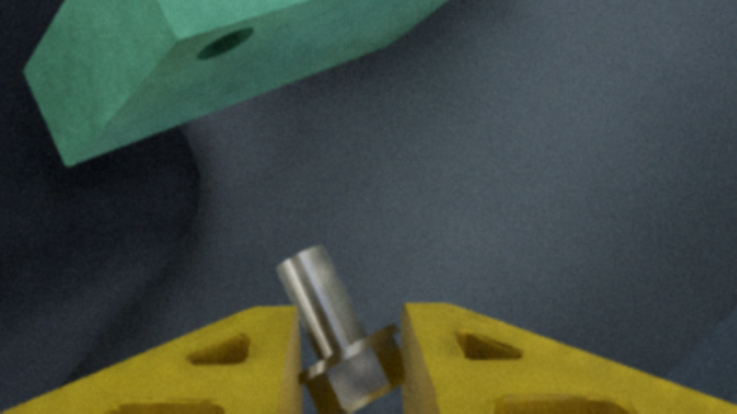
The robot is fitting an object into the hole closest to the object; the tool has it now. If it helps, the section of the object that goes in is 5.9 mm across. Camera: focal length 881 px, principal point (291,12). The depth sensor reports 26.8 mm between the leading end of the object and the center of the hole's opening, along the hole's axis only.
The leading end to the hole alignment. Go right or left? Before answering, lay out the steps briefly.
Leading end at (299,256), hole at (225,44)
Gap along the axis ≈ 26.8 mm
Pushed straight in, it lands at (196,51)
Its miss has a component of 29.2 px left
Scale that way ≈ 8.2 px/mm
Offset = 29.2 / 8.2 = 3.6 mm
=> right

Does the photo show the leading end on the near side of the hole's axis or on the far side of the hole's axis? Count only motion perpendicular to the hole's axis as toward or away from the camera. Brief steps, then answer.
Leading end at (299,256), hole at (225,44)
Gap along the axis ≈ 26.8 mm
Pushed straight in, it lands at (196,51)
Its miss has a component of 6.1 px to the near side
Scale that way ≈ 1.96 px/mm
Offset = 6.1 / 1.96 = 3.1 mm
=> near side

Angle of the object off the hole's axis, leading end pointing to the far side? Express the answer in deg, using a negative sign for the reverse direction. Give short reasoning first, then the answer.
Leading end at (299,256)
10 mm back along its center line: (340,341)
If it were straight, that would be at (341,339)
The difference has a component of 1.4 px to the near side
At about 1.02 px/mm, that's 1.4 / 1.02 = 1.4 mm
Its tail end leans asin(1.4 / 10) = 8° that way, so its leading end points to the far side
=> +8
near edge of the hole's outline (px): (222,36)
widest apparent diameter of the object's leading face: 53 px
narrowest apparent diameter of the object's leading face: 7 px
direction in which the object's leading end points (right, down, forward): [-0.44, -0.82, 0.36]
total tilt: 8 degrees
